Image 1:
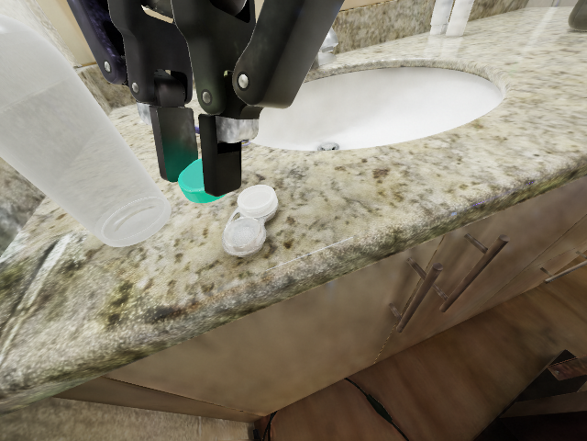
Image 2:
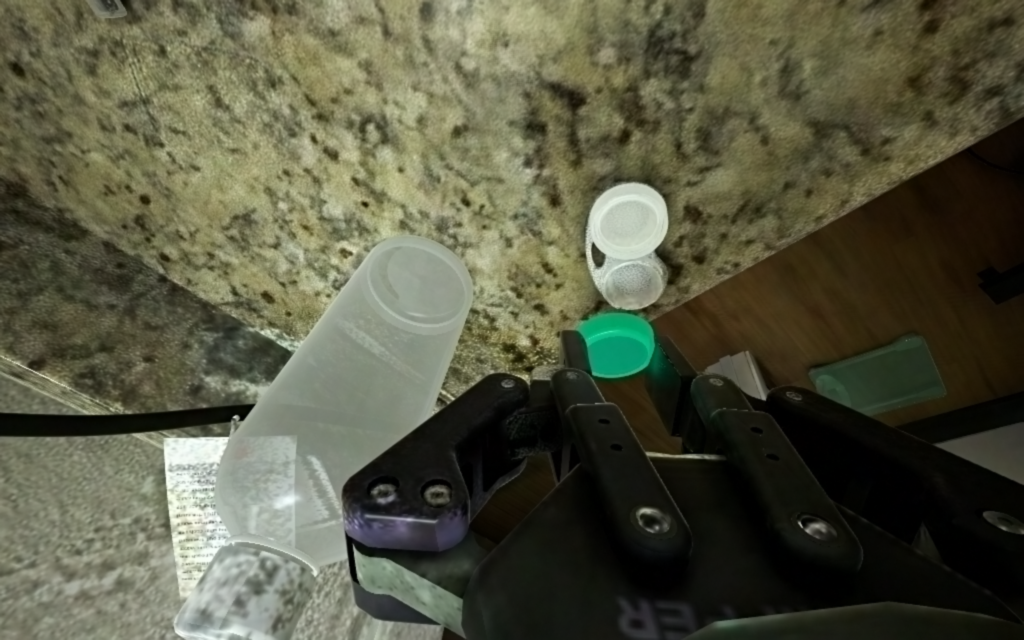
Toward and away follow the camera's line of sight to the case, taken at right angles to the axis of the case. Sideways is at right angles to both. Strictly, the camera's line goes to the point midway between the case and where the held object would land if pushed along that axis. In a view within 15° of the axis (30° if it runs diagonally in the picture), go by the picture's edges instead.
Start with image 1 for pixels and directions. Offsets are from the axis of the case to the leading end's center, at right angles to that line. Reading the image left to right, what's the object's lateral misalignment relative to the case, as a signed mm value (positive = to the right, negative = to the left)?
-5 mm
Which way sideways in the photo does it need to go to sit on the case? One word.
right
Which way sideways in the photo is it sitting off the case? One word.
left
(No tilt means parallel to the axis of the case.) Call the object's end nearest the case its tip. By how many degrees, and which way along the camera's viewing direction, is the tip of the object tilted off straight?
8° away from the camera
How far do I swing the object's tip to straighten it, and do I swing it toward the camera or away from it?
8°, toward the camera
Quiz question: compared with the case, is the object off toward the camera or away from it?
Away from it
